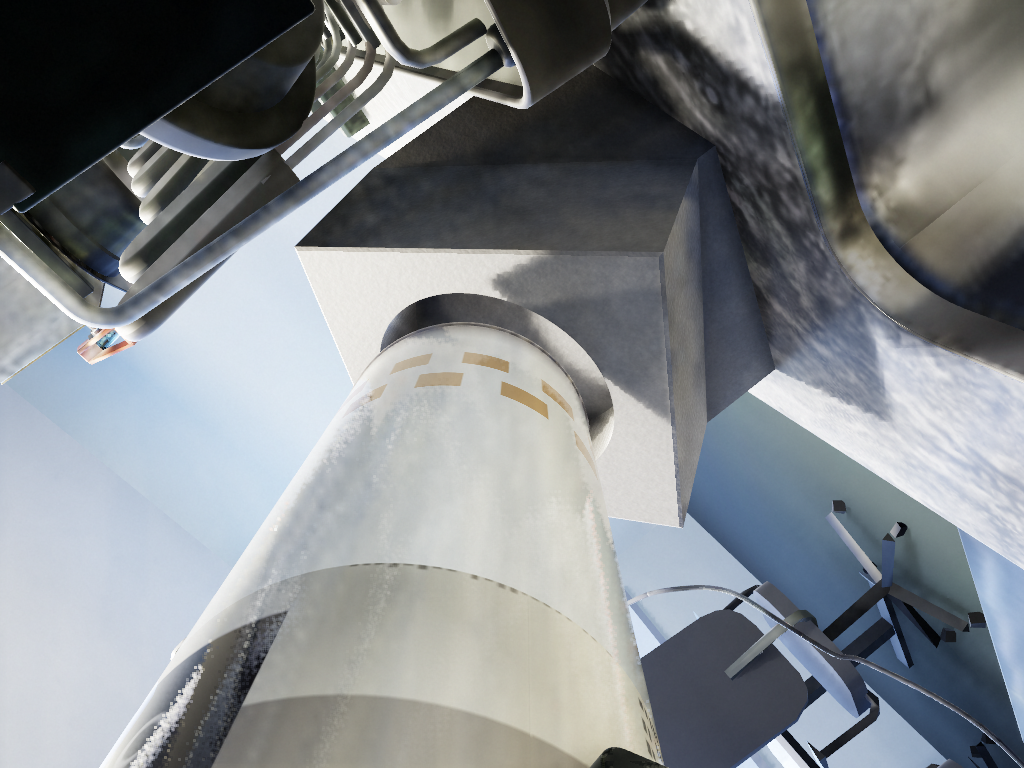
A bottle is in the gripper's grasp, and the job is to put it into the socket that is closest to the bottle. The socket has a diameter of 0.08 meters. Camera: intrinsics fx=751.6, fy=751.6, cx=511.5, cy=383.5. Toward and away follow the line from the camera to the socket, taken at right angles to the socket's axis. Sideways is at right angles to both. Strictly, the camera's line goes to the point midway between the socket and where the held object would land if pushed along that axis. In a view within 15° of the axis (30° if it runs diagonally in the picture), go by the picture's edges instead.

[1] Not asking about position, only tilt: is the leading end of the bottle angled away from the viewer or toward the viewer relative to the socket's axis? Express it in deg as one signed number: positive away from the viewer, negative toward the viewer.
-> +30
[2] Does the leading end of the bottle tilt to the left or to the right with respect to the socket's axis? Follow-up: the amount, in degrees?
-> left, 7°
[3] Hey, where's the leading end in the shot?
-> (466, 442)
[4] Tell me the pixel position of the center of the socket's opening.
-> (492, 396)
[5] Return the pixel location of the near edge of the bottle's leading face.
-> (514, 331)
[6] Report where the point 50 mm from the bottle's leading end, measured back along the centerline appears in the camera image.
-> (451, 523)
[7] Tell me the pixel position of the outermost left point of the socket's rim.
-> (382, 337)
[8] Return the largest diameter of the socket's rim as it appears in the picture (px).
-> 250 px
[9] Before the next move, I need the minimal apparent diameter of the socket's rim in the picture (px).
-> 166 px
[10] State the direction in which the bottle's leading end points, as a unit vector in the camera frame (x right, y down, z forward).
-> [0.01, -0.31, 0.95]
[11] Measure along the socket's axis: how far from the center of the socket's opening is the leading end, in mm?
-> 21.6 mm
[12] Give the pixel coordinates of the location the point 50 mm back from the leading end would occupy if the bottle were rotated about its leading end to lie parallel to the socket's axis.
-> (393, 579)
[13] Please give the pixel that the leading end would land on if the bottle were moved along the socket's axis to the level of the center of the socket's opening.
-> (491, 394)
